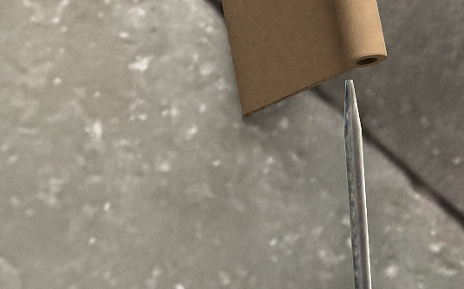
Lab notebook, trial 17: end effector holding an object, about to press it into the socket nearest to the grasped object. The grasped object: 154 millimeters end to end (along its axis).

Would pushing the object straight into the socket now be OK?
No. Tilt the object's rear end 7.5° right and 15.0° toward the camera, pivoting on its leading end. Shift the object 6.0 mm right. Then slide it straight in.

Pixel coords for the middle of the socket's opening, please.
(366, 61)

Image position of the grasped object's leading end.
(349, 80)

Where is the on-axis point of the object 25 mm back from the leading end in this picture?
(354, 166)

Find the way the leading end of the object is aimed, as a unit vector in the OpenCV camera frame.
[-0.06, -0.97, -0.22]

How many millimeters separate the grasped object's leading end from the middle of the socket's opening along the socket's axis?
4.4 mm

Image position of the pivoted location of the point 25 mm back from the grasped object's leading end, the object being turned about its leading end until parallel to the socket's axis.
(365, 166)

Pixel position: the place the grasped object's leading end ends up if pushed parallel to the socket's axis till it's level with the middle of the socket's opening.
(346, 65)

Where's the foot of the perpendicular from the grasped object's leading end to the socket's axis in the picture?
(369, 76)
